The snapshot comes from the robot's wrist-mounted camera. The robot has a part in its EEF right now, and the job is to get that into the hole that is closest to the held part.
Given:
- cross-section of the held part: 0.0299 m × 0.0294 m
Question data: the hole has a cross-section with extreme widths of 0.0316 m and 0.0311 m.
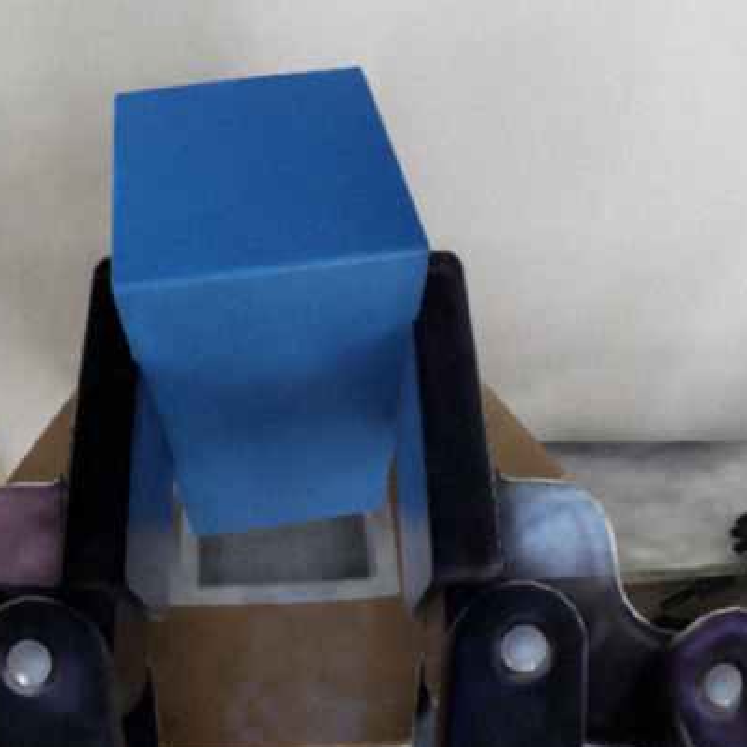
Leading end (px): [274, 441]
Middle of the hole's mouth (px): [275, 493]
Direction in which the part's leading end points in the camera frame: [0.00, 0.66, 0.75]
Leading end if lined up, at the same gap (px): [273, 476]
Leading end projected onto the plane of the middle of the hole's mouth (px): [276, 459]
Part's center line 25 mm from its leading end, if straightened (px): [263, 355]
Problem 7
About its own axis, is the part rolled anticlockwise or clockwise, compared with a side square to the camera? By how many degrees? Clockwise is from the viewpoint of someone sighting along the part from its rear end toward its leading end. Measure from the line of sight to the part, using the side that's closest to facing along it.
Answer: Anticlockwise, 4°
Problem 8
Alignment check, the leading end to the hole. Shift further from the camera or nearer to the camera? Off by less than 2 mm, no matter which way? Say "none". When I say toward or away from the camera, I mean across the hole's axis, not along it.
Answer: Nearer
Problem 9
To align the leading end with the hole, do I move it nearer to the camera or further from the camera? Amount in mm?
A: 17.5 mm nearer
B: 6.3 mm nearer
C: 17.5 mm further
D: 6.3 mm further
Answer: B
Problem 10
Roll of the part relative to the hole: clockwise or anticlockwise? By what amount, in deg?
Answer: Anticlockwise, 7°
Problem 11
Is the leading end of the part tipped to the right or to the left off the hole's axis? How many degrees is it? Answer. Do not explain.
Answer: Left, 1°
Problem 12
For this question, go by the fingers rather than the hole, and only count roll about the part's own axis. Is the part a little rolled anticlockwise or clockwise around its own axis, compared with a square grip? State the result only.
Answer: Anticlockwise
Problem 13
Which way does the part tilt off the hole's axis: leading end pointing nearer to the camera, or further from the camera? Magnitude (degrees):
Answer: 0°
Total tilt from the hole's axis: 1°
